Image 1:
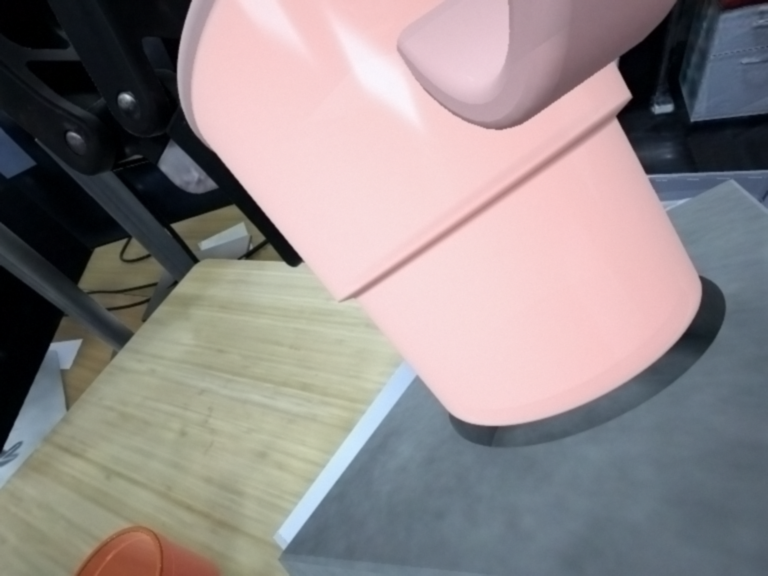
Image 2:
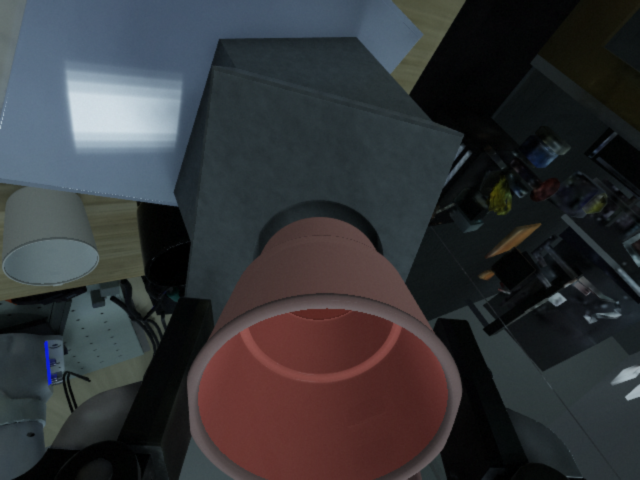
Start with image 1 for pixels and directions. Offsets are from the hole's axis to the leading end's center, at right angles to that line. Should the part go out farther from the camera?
Yes
